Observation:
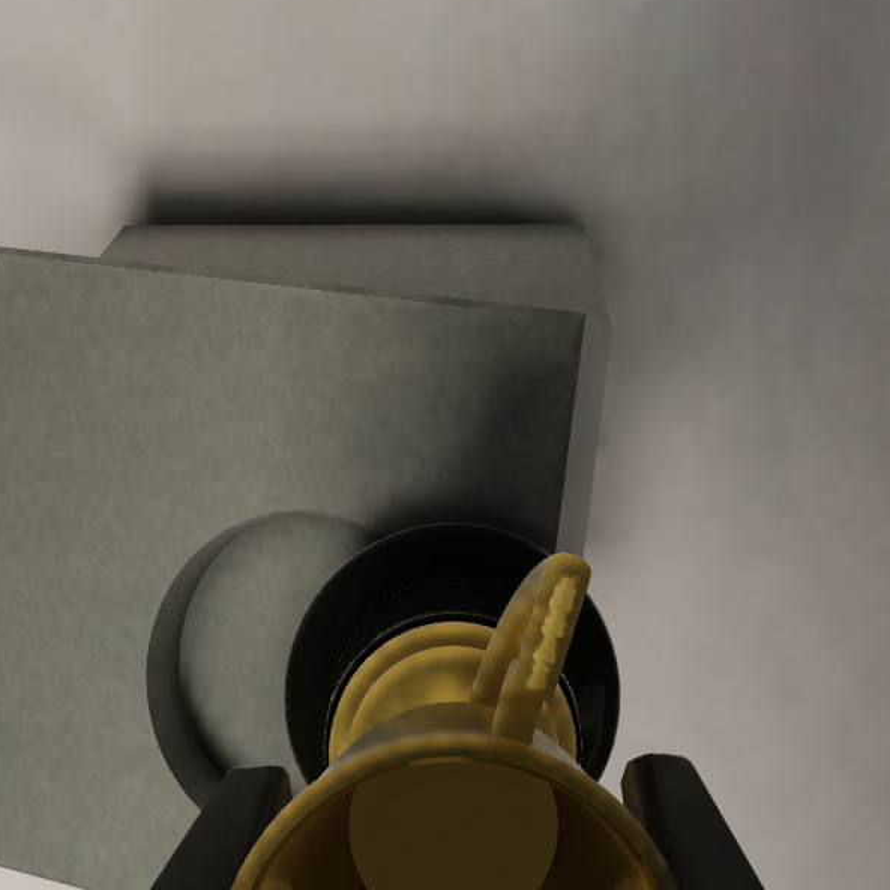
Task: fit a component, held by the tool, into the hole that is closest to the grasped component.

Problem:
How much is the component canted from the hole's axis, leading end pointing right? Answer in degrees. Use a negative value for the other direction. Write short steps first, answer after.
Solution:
Leading end at (452, 692)
50 mm back along its center line: (453, 791)
If it were straight, that would be at (325, 798)
The difference has a component of 122.9 px right
At about 9.29 px/mm, that's 122.9 / 9.29 = 13.2 mm
Its tail end leans asin(13.2 / 50) = 15° that way, so its leading end points left
=> -15

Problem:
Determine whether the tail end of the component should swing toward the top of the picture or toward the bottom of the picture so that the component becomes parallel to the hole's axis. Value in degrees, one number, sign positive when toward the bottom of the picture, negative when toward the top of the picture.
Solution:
1
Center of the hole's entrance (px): (298, 680)
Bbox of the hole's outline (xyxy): [146, 510, 460, 856]
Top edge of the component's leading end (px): (453, 522)
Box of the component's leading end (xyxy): [284, 522, 620, 868]
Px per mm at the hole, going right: 6.0
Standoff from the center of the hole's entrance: 7.0 mm
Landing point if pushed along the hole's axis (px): (465, 682)
